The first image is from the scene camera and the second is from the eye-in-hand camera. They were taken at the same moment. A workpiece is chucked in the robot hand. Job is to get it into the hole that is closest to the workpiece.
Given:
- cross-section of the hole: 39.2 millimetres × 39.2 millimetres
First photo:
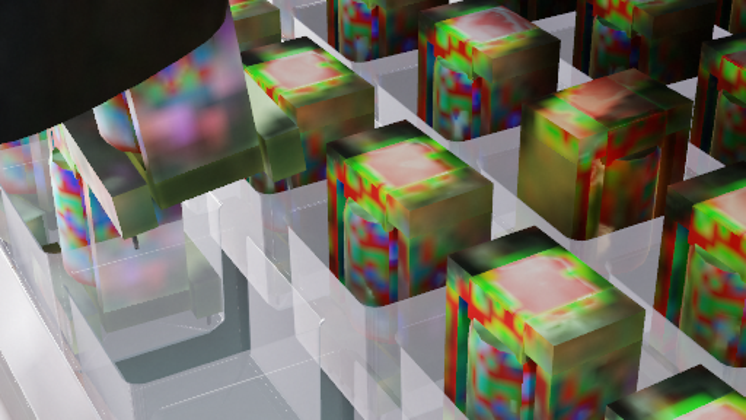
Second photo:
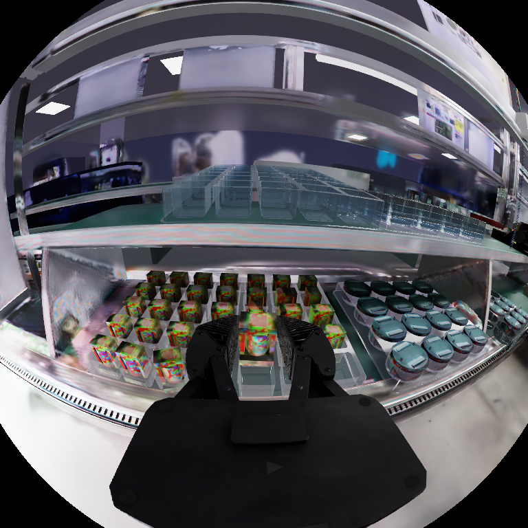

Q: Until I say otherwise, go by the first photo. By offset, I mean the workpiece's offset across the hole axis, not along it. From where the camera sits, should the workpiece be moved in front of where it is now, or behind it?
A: in front
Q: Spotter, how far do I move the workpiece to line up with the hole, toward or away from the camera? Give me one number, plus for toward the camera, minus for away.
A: +1.1 mm
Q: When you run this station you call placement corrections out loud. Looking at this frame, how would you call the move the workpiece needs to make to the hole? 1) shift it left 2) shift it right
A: 1
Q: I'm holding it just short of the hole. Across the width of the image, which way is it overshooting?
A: To the right.
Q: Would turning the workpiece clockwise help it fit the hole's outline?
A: No.
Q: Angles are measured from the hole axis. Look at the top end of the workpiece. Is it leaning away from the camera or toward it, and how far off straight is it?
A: Toward the camera, 3 degrees
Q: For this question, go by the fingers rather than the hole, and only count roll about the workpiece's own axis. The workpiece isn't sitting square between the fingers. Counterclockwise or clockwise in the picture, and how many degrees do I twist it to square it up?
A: Counterclockwise, 2°
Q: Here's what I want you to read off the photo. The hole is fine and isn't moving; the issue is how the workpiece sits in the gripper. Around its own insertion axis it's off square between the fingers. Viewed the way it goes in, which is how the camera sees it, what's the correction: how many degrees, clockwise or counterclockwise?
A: 2 degrees counterclockwise
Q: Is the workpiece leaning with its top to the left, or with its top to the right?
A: Top to the left
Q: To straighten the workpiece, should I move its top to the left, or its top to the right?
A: Top to the right
